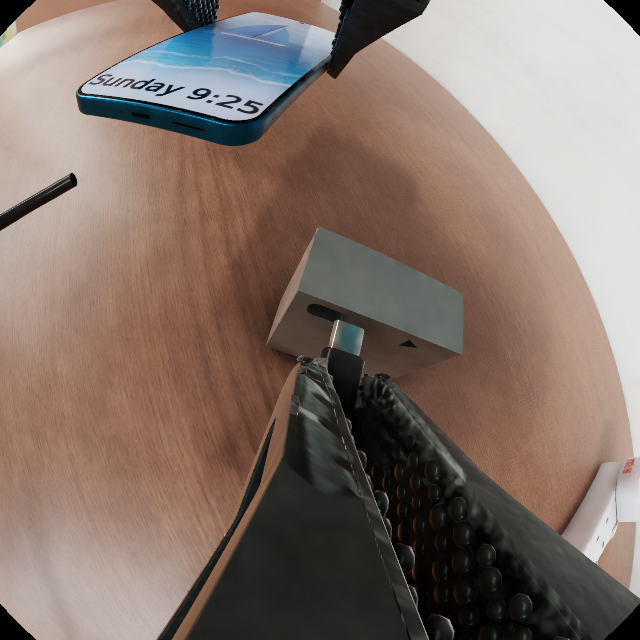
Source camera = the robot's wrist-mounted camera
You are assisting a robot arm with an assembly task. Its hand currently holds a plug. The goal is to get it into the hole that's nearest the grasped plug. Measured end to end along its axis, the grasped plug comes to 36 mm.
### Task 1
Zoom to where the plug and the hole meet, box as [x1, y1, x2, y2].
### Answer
[220, 230, 400, 410]
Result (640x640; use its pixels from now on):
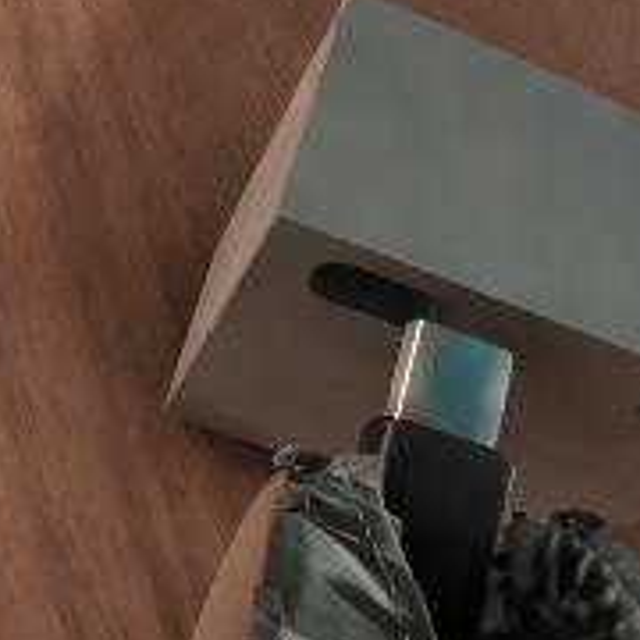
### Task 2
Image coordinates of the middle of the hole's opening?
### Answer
[383, 299]
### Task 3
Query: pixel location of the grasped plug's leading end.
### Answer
[461, 339]
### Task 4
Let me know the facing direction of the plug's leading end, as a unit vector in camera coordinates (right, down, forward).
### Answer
[0.24, -0.89, 0.38]
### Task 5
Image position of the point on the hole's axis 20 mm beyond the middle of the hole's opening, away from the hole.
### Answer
[319, 550]
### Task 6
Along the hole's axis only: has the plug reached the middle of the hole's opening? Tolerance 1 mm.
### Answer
no
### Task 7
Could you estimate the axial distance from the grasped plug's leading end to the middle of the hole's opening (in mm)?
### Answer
3
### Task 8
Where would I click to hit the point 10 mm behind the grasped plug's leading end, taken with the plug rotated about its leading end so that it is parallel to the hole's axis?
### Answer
[433, 468]
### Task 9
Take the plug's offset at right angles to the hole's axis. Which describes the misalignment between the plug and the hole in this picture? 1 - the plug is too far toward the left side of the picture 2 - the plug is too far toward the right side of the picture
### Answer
2
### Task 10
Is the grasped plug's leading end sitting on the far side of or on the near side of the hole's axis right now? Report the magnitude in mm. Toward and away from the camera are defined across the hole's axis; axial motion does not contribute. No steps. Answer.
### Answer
3 mm to the near side
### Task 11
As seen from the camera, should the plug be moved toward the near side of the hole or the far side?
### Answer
far
